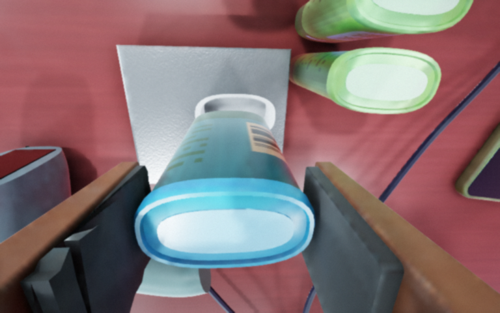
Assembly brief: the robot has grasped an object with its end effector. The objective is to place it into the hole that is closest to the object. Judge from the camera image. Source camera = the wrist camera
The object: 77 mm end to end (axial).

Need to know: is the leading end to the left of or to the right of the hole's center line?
left

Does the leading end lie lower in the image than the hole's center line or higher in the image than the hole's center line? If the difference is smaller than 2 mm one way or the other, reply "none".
lower
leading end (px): (230, 130)
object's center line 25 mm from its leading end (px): (229, 147)
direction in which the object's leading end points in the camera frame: [-0.07, -0.39, 0.92]

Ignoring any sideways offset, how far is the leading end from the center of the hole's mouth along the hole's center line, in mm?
Hard to tell from nearly end-on: probably 14 to 29 mm. A look from the side would settle it.
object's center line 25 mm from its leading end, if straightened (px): (229, 148)
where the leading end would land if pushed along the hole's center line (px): (230, 122)
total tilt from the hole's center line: 0 degrees
